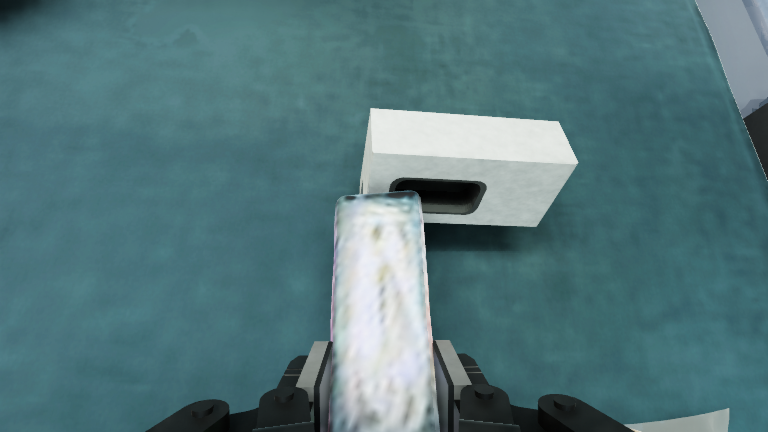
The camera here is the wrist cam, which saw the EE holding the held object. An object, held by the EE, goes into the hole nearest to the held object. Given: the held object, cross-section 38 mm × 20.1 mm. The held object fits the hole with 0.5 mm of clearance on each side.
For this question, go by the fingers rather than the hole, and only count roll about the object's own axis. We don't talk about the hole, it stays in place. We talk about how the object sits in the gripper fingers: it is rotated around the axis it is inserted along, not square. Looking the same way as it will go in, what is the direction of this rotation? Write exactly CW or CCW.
CCW
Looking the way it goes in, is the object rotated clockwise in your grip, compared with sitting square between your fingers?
No
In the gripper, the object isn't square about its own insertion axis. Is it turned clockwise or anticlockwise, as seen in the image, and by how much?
anticlockwise, 7°
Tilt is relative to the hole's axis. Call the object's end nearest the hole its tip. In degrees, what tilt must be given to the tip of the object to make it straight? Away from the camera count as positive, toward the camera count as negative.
+3°
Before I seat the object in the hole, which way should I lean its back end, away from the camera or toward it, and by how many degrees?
Toward the camera, by 3 degrees.
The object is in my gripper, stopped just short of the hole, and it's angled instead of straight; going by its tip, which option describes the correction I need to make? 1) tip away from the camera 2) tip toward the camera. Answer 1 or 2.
1
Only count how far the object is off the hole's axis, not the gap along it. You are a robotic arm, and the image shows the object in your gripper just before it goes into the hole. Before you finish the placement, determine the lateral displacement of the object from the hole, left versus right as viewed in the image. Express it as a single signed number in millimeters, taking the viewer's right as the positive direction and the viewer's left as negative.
-26 mm
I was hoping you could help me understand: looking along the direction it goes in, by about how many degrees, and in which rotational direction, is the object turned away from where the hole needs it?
13° counterclockwise
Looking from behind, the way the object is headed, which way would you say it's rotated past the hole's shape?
Counterclockwise.
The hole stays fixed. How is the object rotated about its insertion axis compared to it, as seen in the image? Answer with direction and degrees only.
counterclockwise 13 degrees
